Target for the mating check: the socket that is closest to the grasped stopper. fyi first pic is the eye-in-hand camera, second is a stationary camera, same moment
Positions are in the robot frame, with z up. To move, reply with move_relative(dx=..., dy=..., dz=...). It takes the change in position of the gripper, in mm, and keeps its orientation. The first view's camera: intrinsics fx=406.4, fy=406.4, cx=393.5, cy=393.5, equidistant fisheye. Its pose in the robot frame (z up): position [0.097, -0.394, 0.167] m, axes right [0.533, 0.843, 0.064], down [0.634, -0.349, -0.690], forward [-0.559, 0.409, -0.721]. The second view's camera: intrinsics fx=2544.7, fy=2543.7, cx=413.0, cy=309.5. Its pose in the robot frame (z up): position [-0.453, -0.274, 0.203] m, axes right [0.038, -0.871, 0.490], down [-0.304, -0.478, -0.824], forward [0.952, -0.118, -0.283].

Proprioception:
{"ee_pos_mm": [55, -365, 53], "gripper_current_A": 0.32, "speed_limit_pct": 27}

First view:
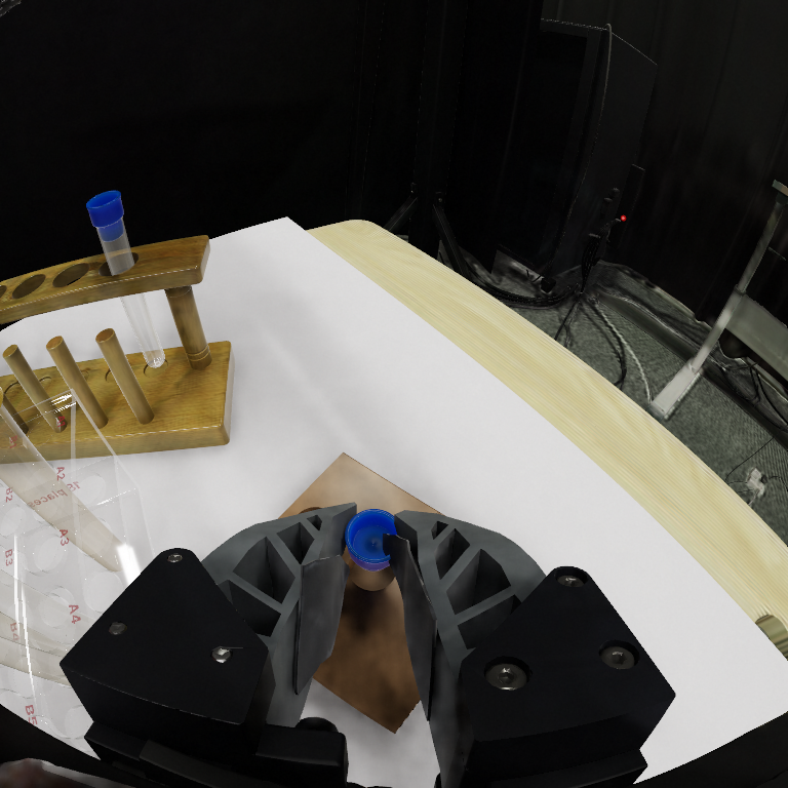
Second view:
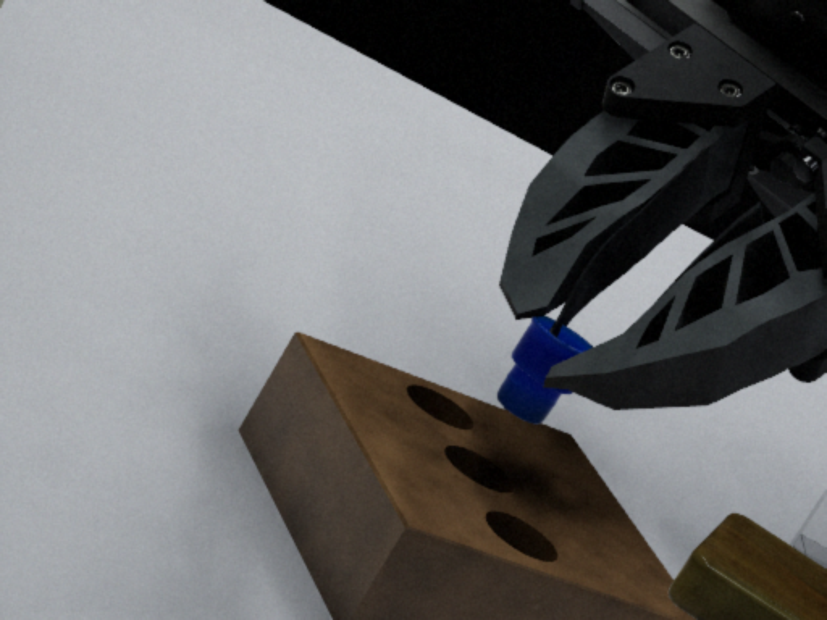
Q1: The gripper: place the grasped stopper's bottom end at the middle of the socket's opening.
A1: move_relative(dx=-1, dy=1, dz=-15)
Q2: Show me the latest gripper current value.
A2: 0.32 A
